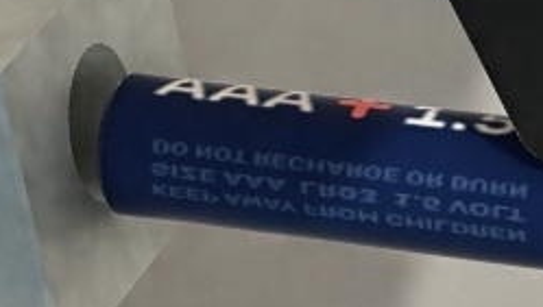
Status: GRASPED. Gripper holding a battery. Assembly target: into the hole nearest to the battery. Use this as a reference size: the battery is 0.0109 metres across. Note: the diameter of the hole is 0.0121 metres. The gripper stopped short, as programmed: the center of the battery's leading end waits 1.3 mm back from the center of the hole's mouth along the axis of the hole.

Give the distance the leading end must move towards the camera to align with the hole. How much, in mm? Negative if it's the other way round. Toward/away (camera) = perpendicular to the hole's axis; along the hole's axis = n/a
0
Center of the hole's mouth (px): (102,122)
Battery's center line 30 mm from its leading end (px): (501,189)
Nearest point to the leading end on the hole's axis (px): (118,121)
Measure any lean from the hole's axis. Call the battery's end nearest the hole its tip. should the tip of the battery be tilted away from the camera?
yes
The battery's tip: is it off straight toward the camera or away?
Toward, by 3.6°.
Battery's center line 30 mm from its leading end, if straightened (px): (495,129)
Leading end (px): (120,142)
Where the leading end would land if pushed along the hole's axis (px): (104,143)
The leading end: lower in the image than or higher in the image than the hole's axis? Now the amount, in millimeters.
Lower, 2 mm
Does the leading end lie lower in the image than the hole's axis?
Yes
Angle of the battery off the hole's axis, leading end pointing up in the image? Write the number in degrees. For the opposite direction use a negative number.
8.5
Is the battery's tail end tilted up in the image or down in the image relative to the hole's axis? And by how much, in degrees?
Down, 8.5°
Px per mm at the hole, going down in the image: 13.1
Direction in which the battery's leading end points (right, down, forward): [-0.91, -0.09, 0.41]
